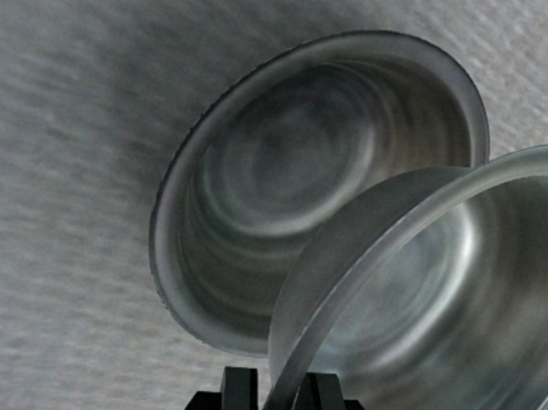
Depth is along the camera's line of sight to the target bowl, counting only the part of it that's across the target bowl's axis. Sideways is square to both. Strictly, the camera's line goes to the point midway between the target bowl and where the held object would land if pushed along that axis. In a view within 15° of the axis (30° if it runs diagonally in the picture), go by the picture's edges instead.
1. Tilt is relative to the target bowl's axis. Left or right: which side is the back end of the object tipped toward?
Right
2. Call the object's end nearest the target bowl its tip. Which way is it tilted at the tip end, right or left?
left
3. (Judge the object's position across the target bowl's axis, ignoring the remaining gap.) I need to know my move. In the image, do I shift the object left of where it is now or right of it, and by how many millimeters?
Right of it, 5.2 mm
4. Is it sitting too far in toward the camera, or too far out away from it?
Too far out away from it
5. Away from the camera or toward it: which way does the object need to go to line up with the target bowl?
toward
